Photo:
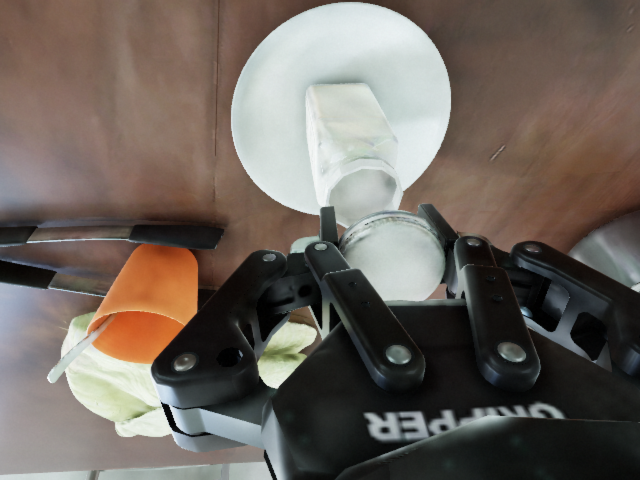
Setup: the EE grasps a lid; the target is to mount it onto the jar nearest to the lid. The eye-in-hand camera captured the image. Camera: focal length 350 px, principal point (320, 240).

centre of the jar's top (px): (364, 200)
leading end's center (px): (387, 258)
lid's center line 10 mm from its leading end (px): (391, 271)
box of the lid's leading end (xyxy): [333, 209, 441, 300]
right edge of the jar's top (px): (402, 187)
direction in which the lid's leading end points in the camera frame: [-0.01, -0.48, 0.88]
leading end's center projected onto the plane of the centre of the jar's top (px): (368, 203)
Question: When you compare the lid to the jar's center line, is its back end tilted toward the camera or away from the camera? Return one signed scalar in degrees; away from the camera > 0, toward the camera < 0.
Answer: -15.7
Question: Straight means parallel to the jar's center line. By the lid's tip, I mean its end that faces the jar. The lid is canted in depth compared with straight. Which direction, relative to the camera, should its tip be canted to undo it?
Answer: Toward the camera
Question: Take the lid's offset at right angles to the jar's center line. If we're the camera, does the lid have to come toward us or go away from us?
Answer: toward us
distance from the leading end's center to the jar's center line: 3 mm
